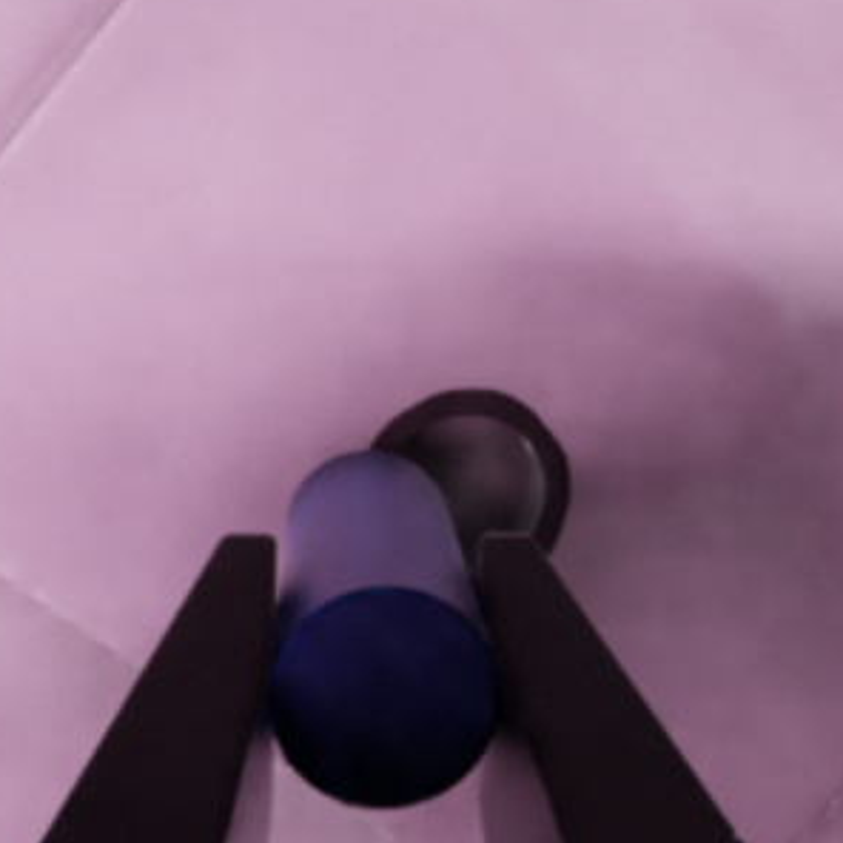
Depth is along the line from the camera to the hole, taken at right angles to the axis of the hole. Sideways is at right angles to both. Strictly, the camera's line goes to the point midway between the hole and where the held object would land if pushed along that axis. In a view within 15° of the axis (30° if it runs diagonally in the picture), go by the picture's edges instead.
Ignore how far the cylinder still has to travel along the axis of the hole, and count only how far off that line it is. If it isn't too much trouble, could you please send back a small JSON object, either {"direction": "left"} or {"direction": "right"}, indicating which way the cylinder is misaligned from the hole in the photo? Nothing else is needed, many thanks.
{"direction": "left"}
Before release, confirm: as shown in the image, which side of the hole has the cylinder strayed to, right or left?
Left
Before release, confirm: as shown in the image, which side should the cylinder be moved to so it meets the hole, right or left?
Right
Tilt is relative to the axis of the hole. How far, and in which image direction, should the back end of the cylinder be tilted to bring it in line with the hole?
4° to the right
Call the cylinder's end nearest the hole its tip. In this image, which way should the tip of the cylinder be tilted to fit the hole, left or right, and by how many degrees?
Left, 4 degrees
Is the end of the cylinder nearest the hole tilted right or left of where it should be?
right
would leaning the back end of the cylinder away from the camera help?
yes
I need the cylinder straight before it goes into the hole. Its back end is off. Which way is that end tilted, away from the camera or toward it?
Toward the camera.
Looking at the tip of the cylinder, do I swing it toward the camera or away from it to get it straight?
Toward
